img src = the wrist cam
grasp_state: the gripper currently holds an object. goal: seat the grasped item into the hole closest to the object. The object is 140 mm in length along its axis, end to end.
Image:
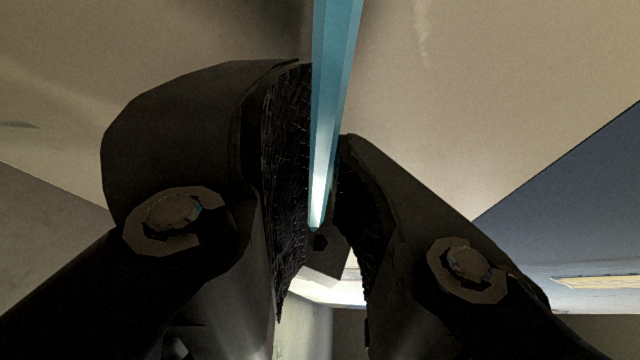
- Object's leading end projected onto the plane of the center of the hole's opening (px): (313, 232)
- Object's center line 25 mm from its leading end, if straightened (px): (314, 214)
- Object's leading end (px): (313, 231)
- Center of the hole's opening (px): (318, 242)
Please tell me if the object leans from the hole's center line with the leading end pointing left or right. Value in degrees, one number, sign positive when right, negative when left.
-1
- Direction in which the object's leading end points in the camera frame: [-0.06, 0.53, 0.84]
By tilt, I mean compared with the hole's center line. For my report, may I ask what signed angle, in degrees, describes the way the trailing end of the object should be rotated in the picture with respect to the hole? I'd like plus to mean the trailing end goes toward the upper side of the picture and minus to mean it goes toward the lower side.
-6°
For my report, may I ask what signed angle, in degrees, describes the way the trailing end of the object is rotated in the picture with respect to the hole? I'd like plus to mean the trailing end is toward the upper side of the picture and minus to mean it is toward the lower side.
+6°
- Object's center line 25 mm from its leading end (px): (315, 208)
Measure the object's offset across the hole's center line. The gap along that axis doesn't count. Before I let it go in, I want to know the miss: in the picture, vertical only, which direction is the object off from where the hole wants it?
Up
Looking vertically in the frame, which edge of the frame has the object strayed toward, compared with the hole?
The top edge
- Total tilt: 6°
